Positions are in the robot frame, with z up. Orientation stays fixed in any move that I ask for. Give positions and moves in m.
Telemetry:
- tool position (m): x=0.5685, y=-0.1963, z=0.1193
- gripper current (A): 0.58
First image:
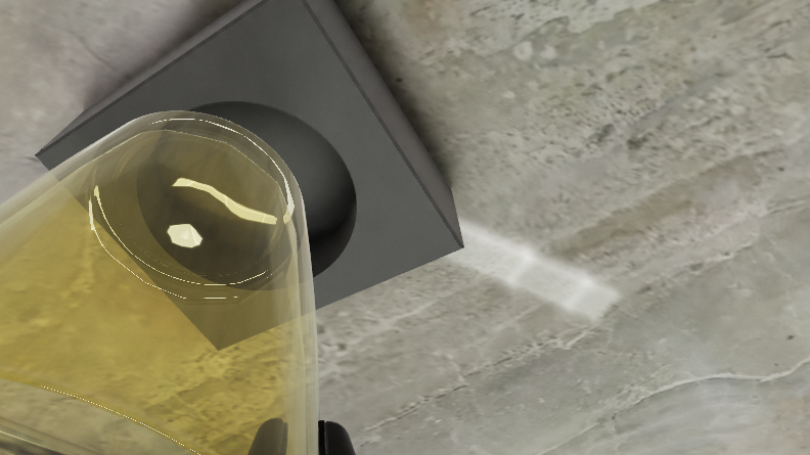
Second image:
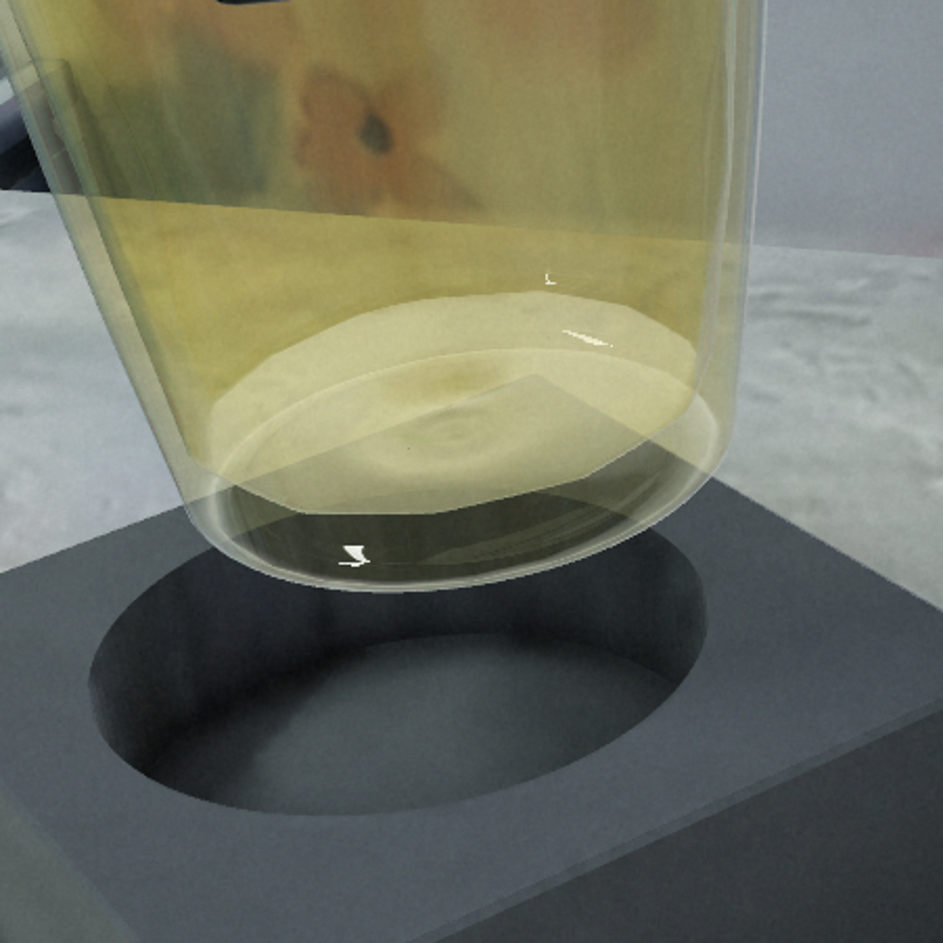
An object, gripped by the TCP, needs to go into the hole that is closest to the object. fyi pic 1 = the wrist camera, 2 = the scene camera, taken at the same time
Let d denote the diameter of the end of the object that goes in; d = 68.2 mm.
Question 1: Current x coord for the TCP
0.5685
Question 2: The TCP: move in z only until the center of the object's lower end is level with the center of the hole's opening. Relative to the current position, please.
x=0.0000, y=0.0000, z=-0.0162
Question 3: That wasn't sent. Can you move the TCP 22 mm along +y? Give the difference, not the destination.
x=0.0000, y=0.0220, z=0.0000
